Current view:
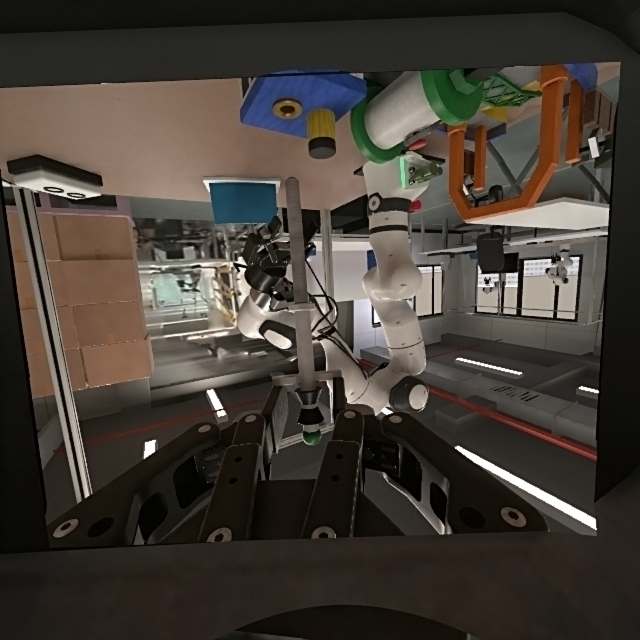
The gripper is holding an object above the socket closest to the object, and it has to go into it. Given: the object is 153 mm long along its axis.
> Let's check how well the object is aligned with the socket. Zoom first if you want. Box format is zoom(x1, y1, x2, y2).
zoom(190, 50, 390, 250)
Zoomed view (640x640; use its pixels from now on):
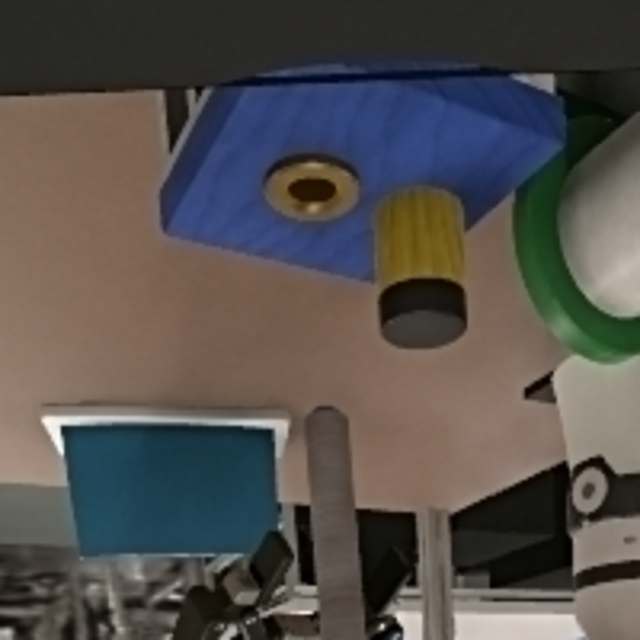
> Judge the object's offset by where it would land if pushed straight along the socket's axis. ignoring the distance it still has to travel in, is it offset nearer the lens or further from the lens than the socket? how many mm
nearer the lens, 4.1 mm
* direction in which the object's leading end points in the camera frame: [-0.08, -1.00, 0.00]
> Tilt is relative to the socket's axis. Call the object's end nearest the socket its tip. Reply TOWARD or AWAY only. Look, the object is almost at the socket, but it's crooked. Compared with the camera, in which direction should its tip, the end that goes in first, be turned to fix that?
TOWARD
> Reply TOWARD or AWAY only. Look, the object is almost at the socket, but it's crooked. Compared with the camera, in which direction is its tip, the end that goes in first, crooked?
AWAY
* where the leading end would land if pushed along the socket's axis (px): (310, 181)
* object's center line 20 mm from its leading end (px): (334, 523)
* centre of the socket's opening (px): (312, 195)
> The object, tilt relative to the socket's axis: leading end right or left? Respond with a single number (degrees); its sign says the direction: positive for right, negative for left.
-0.7
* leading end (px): (325, 411)
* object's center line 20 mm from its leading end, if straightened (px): (333, 527)
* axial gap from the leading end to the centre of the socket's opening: 37.4 mm
